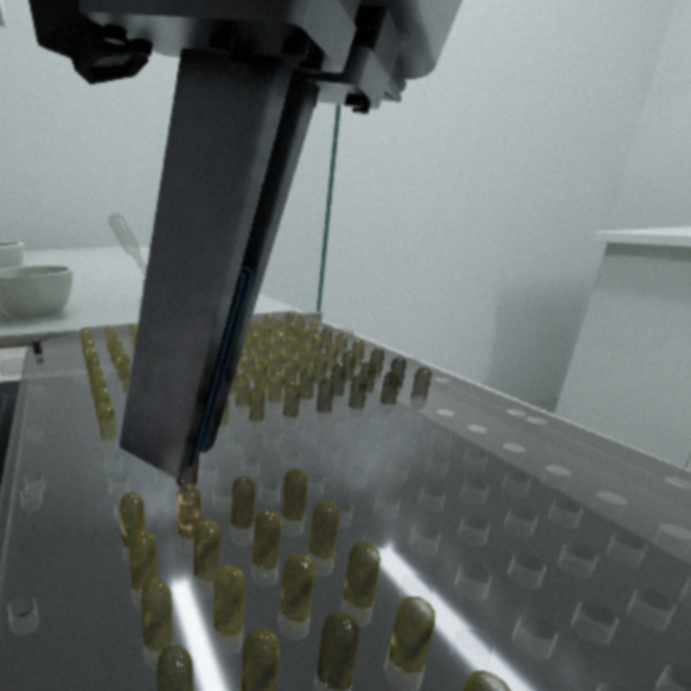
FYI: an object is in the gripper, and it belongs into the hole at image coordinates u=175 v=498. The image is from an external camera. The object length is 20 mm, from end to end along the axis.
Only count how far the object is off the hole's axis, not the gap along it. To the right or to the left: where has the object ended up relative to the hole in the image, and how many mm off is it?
To the right, 3.2 mm
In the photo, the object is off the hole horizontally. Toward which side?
The right side
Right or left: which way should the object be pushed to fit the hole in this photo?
It should be pushed to the left.
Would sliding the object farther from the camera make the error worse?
No
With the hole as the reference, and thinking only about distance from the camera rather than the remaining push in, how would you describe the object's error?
Closer to the camera than the target
